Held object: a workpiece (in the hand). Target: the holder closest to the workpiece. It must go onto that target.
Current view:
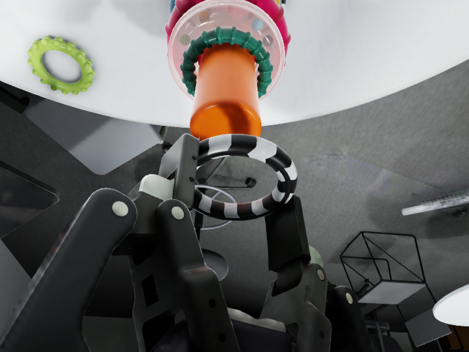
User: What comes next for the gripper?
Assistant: Shift the workpiece 5.6 mm left and 2.7 mm closer to the camera. Then slide it straight on.
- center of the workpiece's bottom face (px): [235, 174]
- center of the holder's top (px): [225, 132]
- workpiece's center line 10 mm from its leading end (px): [235, 189]
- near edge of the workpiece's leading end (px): [236, 131]
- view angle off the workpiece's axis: 49.1 degrees
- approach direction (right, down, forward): [0.00, -0.76, 0.65]
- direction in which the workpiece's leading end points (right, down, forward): [0.01, -0.76, 0.65]
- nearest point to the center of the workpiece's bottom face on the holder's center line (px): [224, 170]
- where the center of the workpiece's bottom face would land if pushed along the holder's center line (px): [235, 136]
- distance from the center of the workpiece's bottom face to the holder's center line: 6.2 mm
